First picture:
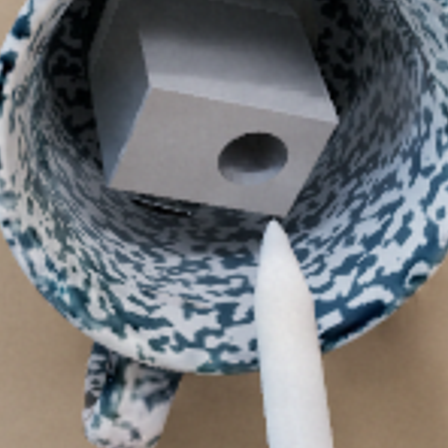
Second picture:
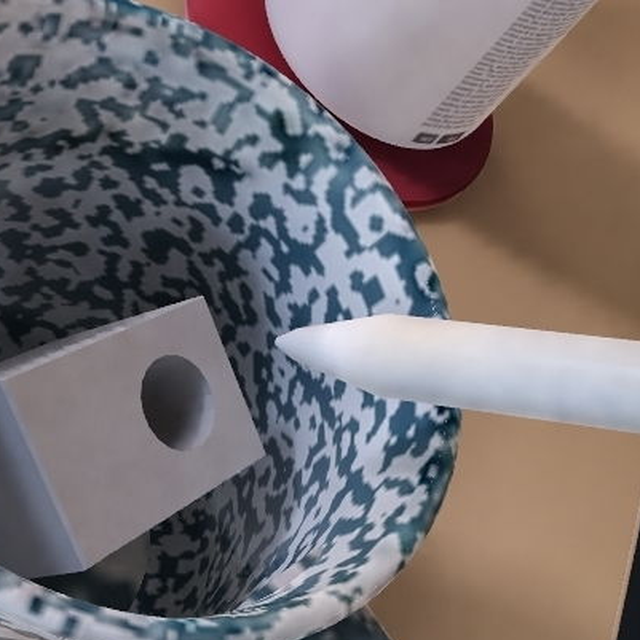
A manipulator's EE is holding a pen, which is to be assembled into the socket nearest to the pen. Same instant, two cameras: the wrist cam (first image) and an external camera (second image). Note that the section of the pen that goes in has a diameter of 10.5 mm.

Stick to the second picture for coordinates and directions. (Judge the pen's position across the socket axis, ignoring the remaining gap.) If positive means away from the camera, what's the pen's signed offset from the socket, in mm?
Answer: -4.1 mm
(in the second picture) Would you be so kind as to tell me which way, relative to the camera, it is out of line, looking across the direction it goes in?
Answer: Toward the camera
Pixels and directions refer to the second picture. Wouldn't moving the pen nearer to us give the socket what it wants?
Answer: No
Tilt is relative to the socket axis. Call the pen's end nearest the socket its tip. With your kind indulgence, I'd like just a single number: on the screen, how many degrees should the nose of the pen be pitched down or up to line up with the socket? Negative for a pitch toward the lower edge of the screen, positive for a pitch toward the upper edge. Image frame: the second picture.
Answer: -18.5°
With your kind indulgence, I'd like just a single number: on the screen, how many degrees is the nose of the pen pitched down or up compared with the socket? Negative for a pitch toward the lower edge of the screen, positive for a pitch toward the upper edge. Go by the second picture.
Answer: +18.5°
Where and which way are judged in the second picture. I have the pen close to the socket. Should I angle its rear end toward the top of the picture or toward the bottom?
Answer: Top
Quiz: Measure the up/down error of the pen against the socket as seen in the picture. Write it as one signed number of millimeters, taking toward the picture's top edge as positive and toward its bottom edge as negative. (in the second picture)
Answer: +4.8 mm
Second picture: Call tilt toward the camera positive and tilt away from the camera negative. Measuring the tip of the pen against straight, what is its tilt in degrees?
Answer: +6.2°
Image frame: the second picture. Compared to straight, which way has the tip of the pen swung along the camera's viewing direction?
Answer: Toward the camera
